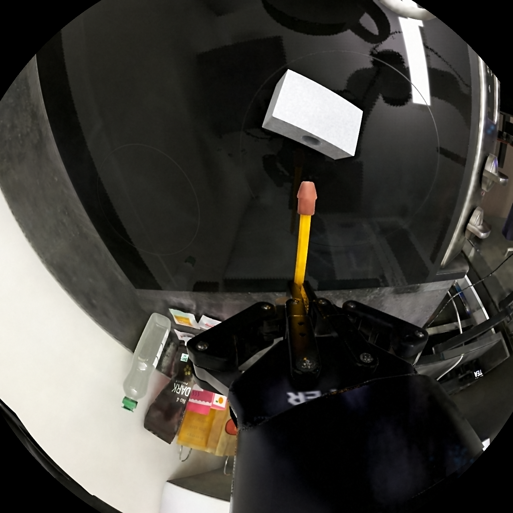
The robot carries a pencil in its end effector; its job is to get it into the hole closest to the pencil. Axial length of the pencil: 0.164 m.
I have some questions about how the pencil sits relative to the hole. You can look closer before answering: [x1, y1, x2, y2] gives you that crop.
[200, 90, 390, 280]
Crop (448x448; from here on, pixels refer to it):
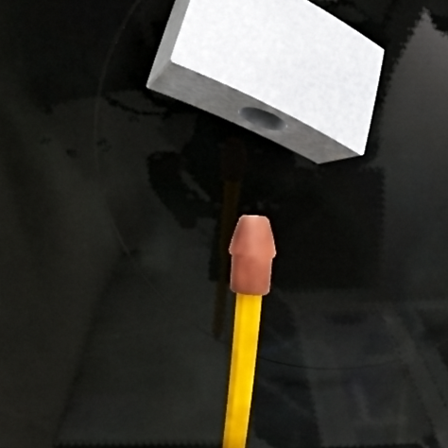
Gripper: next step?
Tilt the pencil's tail end 13° left and 15° toward the camera, pivoting on its leading end. Move the pencil 0.0052 m left and 0.0020 m toward the camera. Then slide it straight in.
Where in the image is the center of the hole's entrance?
[262, 119]
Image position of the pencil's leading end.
[254, 216]
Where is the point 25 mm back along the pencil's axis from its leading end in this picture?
[248, 299]
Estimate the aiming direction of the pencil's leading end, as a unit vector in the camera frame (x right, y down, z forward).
[0.01, -0.91, -0.42]
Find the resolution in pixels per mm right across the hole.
3.4
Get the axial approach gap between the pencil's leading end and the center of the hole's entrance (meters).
0.0294
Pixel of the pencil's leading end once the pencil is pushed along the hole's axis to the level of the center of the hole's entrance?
[279, 126]
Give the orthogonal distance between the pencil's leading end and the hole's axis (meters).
0.0056
